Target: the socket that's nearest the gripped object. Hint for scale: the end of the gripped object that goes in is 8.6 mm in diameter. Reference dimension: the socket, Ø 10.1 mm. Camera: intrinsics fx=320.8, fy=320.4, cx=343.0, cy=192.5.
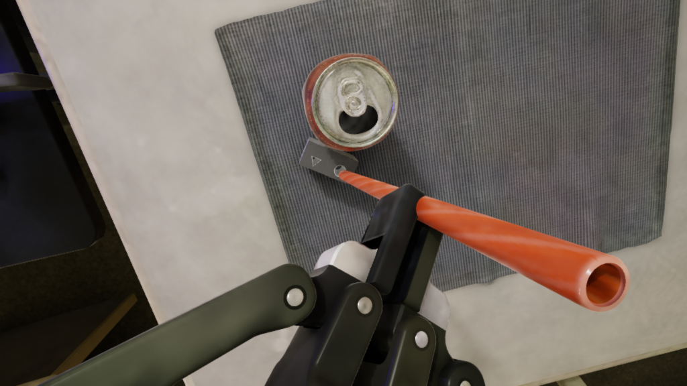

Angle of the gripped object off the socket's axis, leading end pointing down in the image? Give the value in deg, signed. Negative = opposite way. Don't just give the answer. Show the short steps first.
Leading end at [343, 175]
50 mm back along its center line: [355, 180]
If it were straight, that would be at [350, 189]
The difference has a component of 9.5 px up in the image
At about 1.42 px/mm, that's 9.5 / 1.42 = 6.7 mm
Its back end leans asin(6.7 / 50) = 8° that way, so its leading end points down in the image
Answer: 8
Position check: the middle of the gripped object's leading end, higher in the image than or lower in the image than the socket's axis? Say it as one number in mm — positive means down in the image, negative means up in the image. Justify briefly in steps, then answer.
Leading end at [343, 175], socket at [340, 171]
Gap along the axis ≈ 25.2 mm
Pushed straight in, it lands at [341, 169]
Its miss has a component of 1.6 px up in the image
Scale that way ≈ 1.08 px/mm
Offset = 1.6 / 1.08 = 1.5 mm
Answer: -1.5
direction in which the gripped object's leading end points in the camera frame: [-0.16, -0.12, 0.98]
